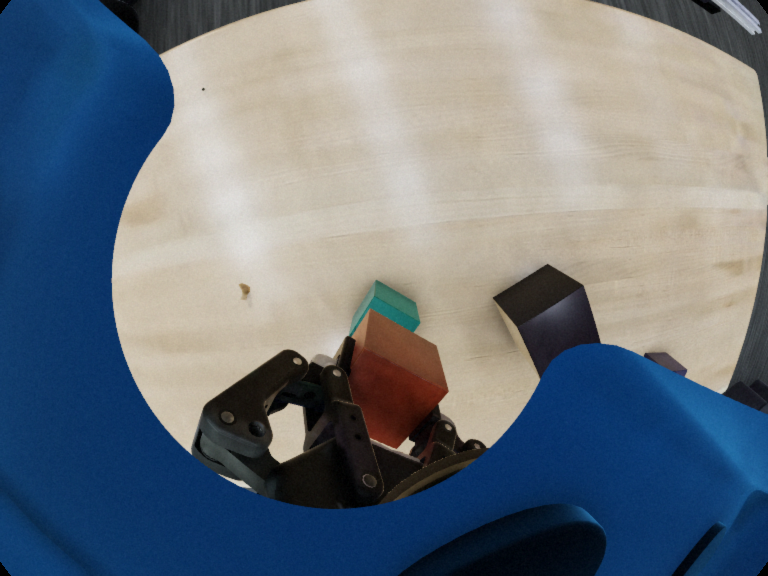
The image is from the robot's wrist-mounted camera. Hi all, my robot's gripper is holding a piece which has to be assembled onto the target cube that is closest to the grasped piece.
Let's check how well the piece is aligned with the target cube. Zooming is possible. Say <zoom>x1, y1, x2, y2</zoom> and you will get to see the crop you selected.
<zoom>300, 260, 530, 490</zoom>
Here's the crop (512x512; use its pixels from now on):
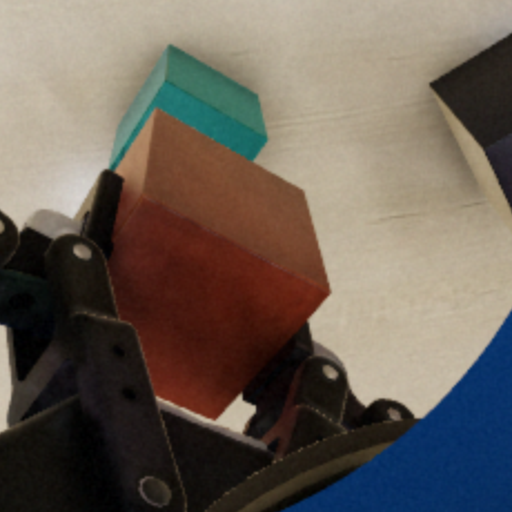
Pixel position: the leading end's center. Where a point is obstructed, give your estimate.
[186, 215]
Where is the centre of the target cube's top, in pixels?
[186, 157]
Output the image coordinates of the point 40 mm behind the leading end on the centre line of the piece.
[182, 297]
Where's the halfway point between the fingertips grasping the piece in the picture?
[186, 240]
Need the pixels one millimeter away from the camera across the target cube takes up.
2.4
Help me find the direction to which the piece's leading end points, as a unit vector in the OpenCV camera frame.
[0.02, -0.32, 0.95]
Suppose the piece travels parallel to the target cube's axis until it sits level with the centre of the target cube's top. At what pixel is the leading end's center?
[188, 132]
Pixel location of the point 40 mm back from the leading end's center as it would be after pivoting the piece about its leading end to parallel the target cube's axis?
[183, 298]
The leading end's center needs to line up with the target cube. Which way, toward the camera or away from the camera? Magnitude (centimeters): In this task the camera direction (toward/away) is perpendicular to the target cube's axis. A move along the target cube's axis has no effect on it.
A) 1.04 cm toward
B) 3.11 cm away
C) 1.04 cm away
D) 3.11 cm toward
C
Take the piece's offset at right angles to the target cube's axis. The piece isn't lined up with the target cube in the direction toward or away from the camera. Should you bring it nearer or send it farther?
Farther
